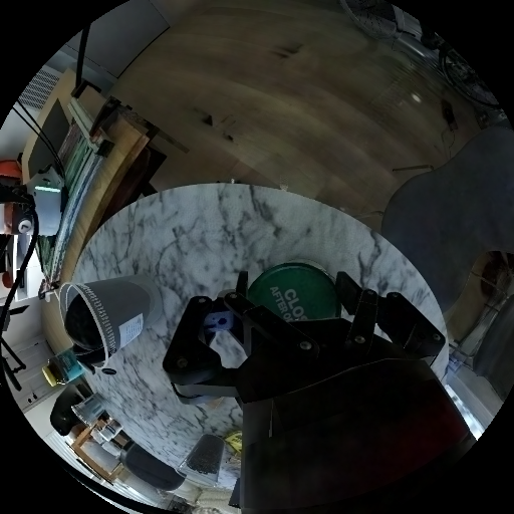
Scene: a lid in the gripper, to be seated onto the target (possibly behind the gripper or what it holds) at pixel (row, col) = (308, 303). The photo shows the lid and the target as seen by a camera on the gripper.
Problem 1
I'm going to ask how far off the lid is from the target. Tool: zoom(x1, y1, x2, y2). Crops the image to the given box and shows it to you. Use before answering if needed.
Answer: zoom(160, 190, 370, 400)
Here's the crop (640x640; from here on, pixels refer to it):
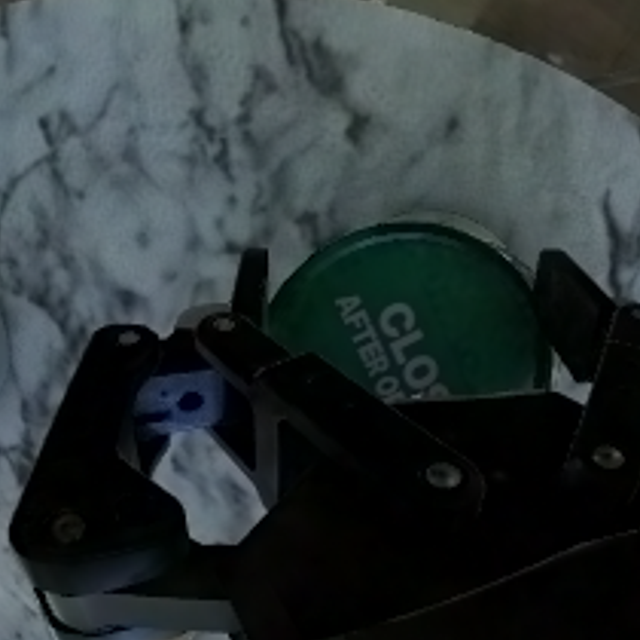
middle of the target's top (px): [436, 362]
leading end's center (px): [403, 375]
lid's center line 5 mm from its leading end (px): [406, 379]
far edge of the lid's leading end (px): [413, 512]
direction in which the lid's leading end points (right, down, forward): [-0.01, 0.06, 1.00]
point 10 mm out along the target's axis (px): [437, 374]
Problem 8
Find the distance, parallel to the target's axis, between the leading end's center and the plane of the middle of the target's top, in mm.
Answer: Unclear from this far: roughly 20 to 41 mm. A closer look would help.
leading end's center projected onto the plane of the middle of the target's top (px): [403, 348]
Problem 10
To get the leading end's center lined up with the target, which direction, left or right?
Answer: right
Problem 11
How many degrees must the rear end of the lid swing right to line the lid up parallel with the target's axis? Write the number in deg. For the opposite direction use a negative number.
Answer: -12
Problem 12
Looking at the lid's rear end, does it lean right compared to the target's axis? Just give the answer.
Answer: yes
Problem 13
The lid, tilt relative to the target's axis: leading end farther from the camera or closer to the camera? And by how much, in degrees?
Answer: 9° farther
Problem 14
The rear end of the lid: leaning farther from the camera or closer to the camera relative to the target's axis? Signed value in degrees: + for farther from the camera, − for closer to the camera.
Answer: -9
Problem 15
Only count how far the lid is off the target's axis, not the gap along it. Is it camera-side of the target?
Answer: Yes.
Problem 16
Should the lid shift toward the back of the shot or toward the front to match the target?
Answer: Toward the back
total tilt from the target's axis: 15°
